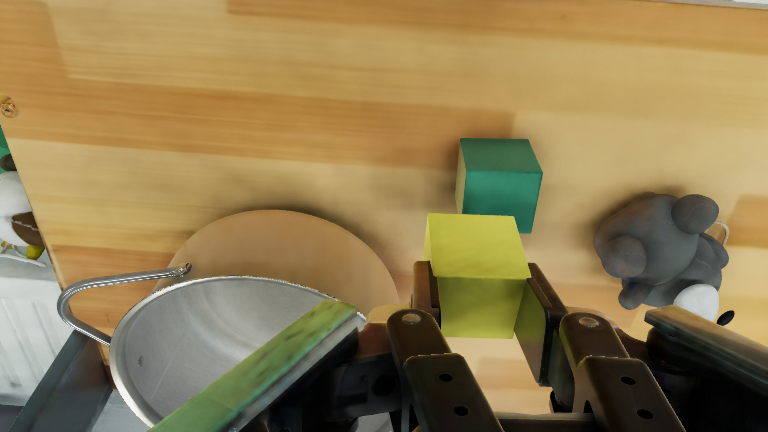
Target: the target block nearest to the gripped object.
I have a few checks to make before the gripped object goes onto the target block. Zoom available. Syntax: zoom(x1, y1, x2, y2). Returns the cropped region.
zoom(330, 130, 580, 380)
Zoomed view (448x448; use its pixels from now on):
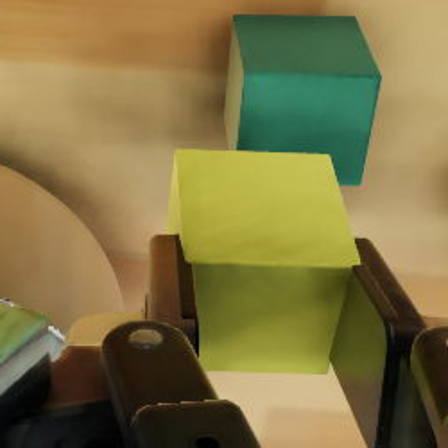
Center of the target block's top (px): [305, 132]
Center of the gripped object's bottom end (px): [241, 206]
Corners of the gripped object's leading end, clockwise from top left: [175, 147], [330, 152], [301, 259], [161, 255]
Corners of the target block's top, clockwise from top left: [243, 72], [384, 75], [361, 187], [232, 185]
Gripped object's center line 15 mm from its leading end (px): [251, 262]
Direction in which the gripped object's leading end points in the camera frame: [0.00, -0.64, 0.77]
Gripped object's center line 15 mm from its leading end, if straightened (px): [249, 256]
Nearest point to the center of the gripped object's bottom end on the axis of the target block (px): [326, 211]
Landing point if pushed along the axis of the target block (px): [230, 128]

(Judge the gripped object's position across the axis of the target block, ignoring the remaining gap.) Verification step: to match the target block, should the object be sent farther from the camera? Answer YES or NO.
YES

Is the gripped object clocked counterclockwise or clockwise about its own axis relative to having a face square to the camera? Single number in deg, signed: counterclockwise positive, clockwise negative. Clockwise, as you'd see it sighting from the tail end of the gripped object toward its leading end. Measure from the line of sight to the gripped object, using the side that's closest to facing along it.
-15

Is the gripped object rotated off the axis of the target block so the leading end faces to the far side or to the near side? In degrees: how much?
6° to the near side

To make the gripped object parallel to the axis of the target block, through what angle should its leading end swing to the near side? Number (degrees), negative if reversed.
-6

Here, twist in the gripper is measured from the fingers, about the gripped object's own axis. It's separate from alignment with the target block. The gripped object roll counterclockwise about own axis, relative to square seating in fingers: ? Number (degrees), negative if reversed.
-2
